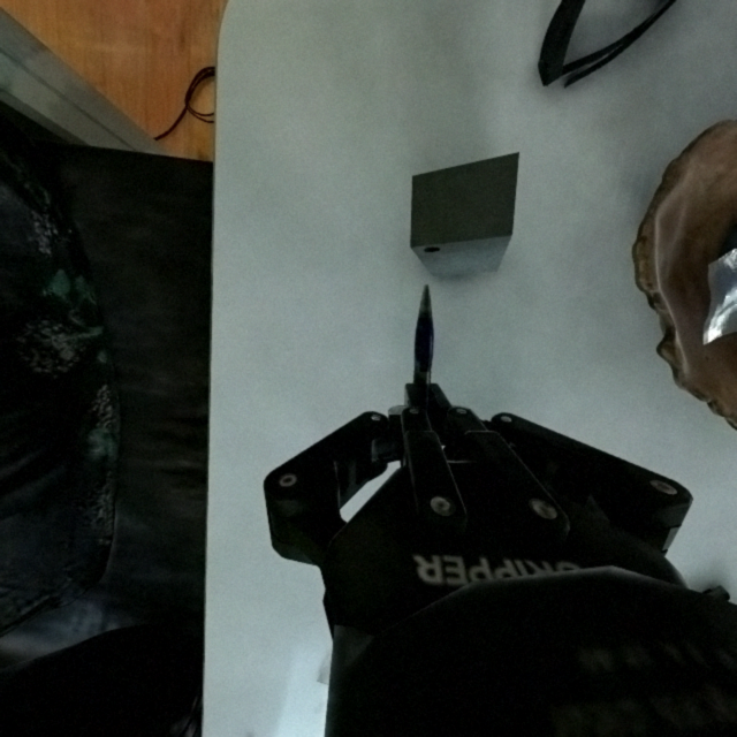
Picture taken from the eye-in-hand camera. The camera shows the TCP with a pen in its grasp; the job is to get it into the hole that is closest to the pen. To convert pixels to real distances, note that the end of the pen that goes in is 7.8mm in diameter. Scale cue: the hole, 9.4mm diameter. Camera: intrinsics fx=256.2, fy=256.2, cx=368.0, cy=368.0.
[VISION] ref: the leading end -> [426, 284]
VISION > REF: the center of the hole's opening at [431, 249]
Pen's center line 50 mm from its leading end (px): [422, 368]
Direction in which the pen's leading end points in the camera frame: [0.01, -0.99, -0.16]
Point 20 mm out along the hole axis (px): [430, 285]
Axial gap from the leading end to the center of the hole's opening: 20.0 mm
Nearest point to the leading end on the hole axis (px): [430, 285]
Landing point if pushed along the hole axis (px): [427, 249]
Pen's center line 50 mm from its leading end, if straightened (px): [423, 368]
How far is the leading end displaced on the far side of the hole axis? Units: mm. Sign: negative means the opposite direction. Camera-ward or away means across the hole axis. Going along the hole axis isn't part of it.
-1.8
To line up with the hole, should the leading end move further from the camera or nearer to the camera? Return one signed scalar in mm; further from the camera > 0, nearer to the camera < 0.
1.8
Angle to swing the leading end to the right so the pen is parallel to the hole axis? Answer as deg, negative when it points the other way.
0
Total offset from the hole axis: 2.8 mm
